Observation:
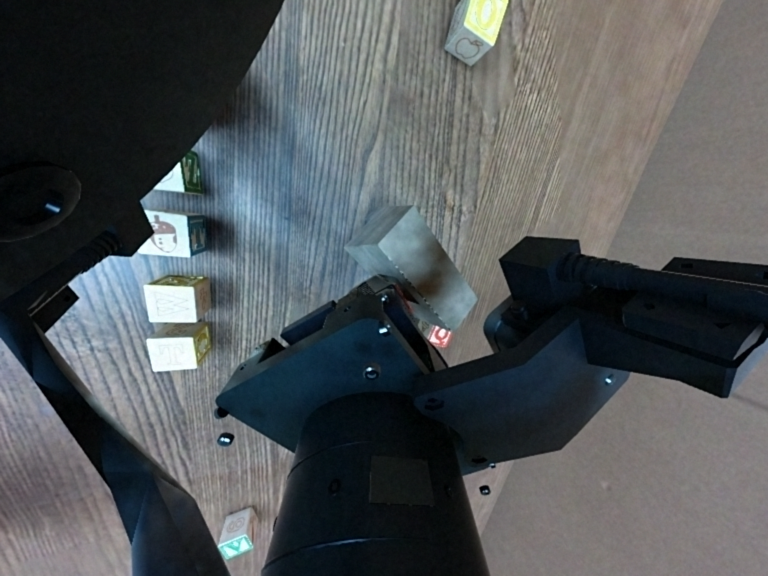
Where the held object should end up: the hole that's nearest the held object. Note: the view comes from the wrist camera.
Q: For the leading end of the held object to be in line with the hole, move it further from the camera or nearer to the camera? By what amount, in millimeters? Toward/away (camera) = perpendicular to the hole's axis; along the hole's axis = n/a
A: Hard to tell from this view: probably between 5 mm nearer and 8 mm further. I'd look again from closer, or from another side.
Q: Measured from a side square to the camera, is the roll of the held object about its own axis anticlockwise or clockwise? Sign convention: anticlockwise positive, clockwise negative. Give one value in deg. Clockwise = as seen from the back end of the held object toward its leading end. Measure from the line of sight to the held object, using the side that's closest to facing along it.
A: -35
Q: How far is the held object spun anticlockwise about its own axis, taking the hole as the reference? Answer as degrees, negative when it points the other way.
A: -7
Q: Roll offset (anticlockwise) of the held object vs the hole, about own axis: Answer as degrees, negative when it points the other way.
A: -7
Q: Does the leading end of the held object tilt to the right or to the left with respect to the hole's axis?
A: Right
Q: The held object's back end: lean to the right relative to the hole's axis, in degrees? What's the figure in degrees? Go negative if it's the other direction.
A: -7
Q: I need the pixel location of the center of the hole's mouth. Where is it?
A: (397, 288)
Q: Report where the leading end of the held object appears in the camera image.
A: (394, 292)
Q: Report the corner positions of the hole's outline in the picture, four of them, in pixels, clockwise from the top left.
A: (376, 273), (395, 276), (420, 304), (398, 297)
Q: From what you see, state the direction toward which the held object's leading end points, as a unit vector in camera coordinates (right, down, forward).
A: [0.73, -0.65, 0.23]
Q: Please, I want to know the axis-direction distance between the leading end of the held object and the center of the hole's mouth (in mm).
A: 5 mm
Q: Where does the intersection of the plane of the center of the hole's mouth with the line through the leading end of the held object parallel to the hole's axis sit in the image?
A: (398, 287)
